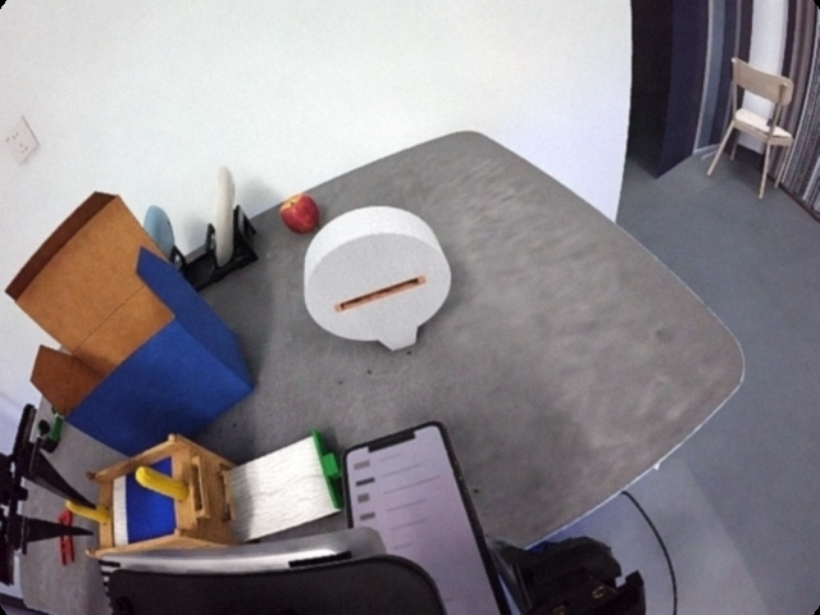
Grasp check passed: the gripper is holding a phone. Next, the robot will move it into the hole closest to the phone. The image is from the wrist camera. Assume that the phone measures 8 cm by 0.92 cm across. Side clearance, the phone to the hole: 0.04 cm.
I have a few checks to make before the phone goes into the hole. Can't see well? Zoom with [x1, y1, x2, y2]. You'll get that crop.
[100, 115, 600, 615]
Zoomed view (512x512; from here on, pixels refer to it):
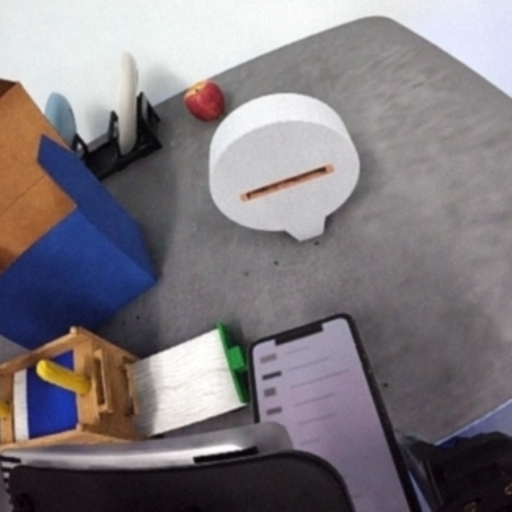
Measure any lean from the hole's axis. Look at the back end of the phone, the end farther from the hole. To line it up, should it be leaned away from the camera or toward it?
Away
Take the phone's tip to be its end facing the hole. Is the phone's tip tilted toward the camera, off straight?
No.
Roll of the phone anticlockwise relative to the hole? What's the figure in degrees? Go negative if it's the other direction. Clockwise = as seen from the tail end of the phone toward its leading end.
0
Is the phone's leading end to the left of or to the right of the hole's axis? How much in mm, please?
Left, 15.2 mm
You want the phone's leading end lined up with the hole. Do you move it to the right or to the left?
Right
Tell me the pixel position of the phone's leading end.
(298, 328)
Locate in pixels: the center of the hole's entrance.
(286, 183)
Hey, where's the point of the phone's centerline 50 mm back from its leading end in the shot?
(311, 390)
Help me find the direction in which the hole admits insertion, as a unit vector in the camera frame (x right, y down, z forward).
[-0.22, -0.72, 0.66]
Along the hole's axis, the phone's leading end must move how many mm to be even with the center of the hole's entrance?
144.9 mm
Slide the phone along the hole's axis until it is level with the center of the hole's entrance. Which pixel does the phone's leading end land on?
(270, 185)
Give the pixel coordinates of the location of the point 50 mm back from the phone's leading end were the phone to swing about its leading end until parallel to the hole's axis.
(313, 395)
